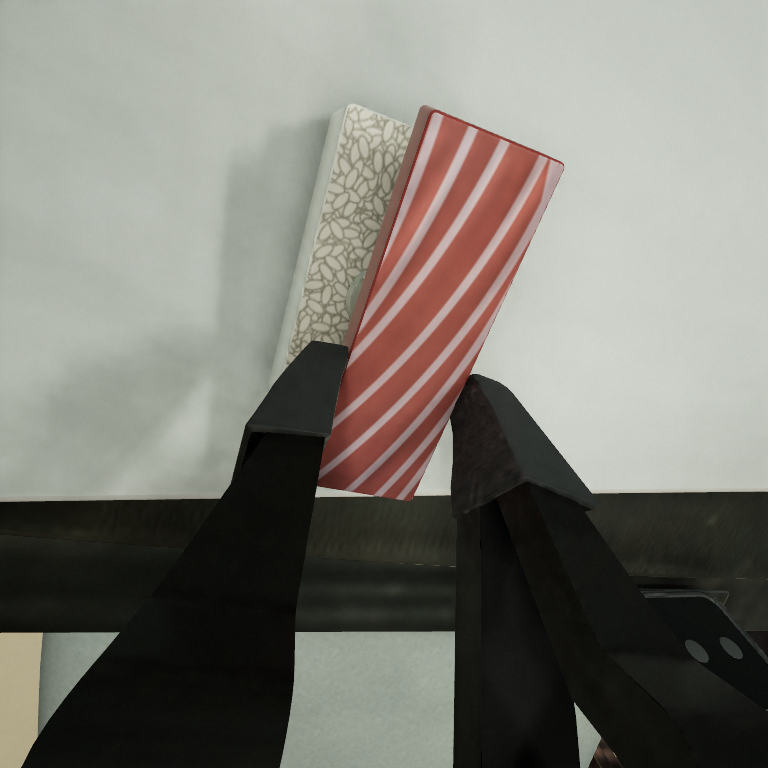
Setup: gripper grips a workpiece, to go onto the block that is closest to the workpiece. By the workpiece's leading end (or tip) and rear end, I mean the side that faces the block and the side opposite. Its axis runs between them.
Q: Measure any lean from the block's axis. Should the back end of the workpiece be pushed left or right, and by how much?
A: Right, 6°
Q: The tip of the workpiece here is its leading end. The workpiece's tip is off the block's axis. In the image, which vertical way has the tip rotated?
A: Up
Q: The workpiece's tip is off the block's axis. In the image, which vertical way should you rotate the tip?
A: Down
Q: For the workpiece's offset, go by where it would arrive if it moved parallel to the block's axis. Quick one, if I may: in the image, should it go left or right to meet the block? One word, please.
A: left
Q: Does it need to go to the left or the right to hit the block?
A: left
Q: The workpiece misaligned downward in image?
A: Yes
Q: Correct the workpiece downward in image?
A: No
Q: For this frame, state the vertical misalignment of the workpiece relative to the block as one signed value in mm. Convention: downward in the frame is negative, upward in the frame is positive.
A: -2.1 mm
